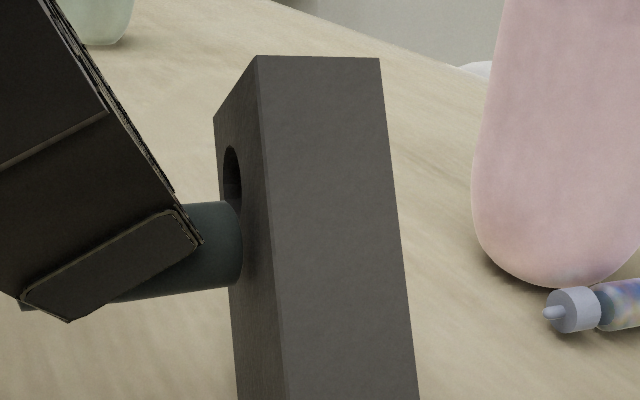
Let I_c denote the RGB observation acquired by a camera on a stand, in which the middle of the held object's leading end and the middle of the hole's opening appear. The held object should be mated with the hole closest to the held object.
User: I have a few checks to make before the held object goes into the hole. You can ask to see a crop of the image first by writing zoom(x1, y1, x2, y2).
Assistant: zoom(120, 20, 500, 400)
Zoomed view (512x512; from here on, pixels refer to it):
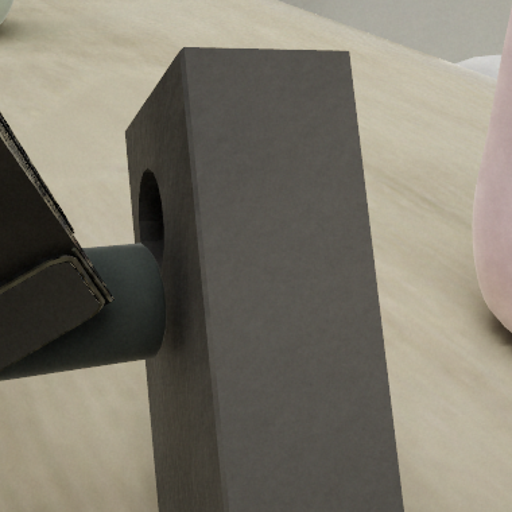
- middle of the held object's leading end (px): (149,300)
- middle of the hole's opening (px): (150,223)
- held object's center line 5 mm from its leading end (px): (119,303)
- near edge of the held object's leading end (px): (169,301)
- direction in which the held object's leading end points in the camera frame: [0.89, -0.08, 0.46]
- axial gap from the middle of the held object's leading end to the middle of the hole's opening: 4 mm
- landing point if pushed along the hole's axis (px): (172,298)
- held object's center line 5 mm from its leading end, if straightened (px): (118,303)
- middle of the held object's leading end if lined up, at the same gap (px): (129,224)

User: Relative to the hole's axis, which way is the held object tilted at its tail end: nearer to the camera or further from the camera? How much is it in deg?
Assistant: nearer, 6°

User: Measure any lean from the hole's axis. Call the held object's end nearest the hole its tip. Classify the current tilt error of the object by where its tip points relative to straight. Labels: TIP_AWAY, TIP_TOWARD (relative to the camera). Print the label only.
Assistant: TIP_AWAY

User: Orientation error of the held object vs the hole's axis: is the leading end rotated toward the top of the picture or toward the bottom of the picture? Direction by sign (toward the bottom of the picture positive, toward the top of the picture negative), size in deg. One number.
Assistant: -1

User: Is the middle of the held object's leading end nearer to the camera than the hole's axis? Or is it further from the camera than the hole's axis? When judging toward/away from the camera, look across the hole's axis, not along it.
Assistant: nearer

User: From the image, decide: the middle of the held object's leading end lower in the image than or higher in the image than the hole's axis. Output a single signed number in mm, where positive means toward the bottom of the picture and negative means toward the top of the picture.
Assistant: 13
